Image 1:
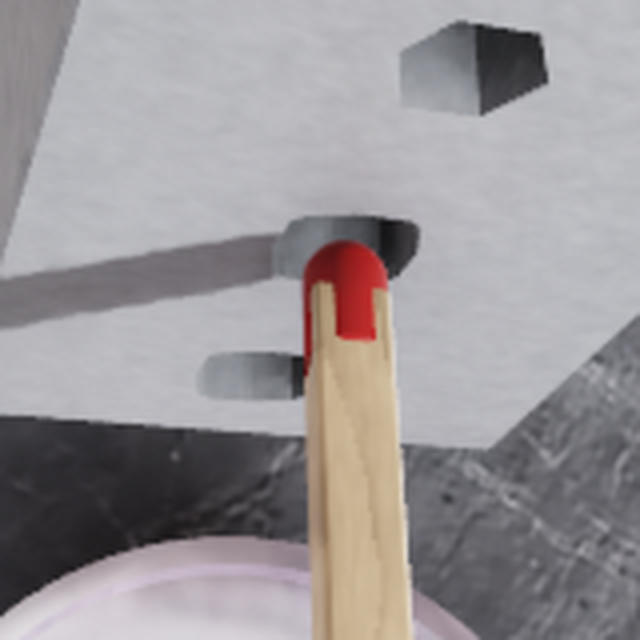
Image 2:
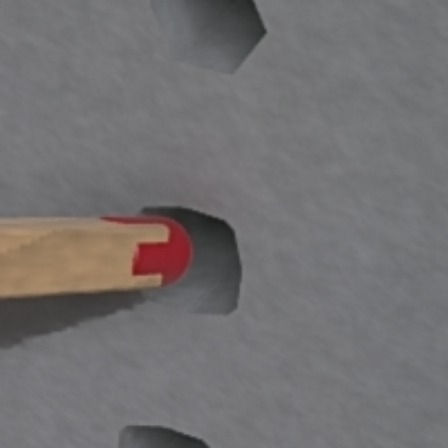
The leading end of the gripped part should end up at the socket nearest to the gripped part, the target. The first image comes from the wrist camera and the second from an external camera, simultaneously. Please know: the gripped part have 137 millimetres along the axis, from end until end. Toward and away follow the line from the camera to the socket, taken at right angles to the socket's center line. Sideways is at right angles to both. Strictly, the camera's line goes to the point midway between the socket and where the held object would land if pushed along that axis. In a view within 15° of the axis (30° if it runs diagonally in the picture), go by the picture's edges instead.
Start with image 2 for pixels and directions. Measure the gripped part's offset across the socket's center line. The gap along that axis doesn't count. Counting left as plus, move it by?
-1.7 mm
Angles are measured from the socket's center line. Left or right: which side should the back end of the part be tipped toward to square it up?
Right
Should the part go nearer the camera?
No
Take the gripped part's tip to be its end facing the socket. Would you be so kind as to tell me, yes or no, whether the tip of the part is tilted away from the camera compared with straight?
Yes
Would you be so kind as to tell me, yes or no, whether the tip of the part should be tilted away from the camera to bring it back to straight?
No
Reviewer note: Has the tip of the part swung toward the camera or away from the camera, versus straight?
The tip has swung 16° away from the camera.
